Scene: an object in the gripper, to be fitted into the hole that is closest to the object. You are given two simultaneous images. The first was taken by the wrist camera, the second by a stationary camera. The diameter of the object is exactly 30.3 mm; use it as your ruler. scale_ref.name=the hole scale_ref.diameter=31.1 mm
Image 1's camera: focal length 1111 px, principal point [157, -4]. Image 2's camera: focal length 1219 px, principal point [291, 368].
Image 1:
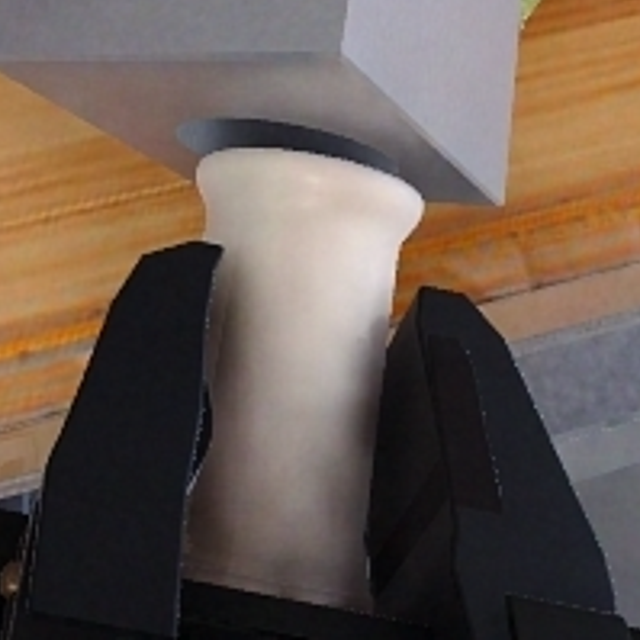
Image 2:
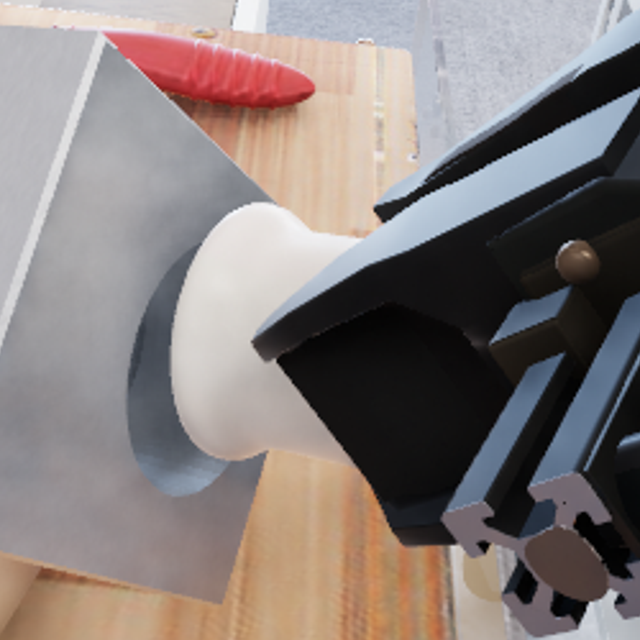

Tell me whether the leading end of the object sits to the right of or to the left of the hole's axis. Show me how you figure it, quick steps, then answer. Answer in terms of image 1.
Leading end at [309, 179], hole at [285, 153]
Gap along the axis ≈ 3.8 mm
Pushed straight in, it lands at [313, 152]
Its miss has a component of 28.0 px to the right
Scale that way ≈ 7.33 px/mm
Offset = 28.0 / 7.33 = 3.8 mm
Answer: Right
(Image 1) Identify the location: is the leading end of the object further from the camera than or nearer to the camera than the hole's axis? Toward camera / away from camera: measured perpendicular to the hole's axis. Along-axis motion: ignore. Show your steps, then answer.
Image 1: leading end at [309, 179], hole at [285, 153]
Image 2: leading end at [238, 330], hole at [204, 368]
Let g be the gap along the axis, d the offset away from image 1's camera, and s the offset to the right in image 1
s ≈ 3.8 mm
In image 1 it looks 2.8 mm out along the axis: 0.97 g + 0.25 d = 2.8
In image 2 it looks -5.3 mm across the axis (down is positive): 0.61 d - 0.79 s = -5.3
Solving: g = 3.9 mm, d = -3.8 mm
Answer: Nearer
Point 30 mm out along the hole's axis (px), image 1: [248, 376]
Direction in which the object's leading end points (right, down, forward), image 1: [0.20, -0.91, 0.36]
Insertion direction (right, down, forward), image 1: [0.20, -0.91, 0.36]
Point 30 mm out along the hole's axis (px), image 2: [436, 417]
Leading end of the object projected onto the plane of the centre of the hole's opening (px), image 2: [211, 325]
